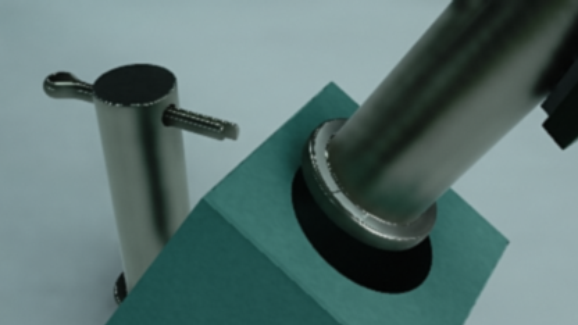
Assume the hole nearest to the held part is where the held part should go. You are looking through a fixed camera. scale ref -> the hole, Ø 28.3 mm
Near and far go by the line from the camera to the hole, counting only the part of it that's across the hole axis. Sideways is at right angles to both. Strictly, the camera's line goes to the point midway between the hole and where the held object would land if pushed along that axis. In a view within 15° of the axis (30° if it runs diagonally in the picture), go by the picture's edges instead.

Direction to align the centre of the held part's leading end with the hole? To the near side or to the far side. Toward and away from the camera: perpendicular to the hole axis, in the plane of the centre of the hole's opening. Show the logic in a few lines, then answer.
Leading end at (364, 188), hole at (363, 221)
Gap along the axis ≈ 1.9 mm
Pushed straight in, it lands at (358, 195)
Its miss has a component of 15.2 px to the far side
Scale that way ≈ 3.57 px/mm
Offset = 15.2 / 3.57 = 4.3 mm
So: near side
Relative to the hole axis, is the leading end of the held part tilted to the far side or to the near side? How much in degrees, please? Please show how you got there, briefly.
If it were straight, the held part would be seen about 54° from end-on
It's seen about 55° from end-on
Its rear end leans 55 - 54 = 1° to the far side, so its leading end points to the near side
So: 1 degree to the near side
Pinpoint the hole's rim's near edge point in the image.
(325, 261)
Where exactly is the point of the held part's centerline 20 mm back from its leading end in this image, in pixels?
(438, 112)
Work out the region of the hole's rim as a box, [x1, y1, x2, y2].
[291, 154, 431, 293]
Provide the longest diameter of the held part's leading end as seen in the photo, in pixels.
153
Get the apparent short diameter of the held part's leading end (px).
89
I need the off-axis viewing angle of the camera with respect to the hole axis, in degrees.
53
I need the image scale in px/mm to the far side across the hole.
3.6
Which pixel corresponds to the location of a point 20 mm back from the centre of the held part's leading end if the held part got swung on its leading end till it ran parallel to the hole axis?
(437, 112)
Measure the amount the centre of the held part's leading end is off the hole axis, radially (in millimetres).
5.7
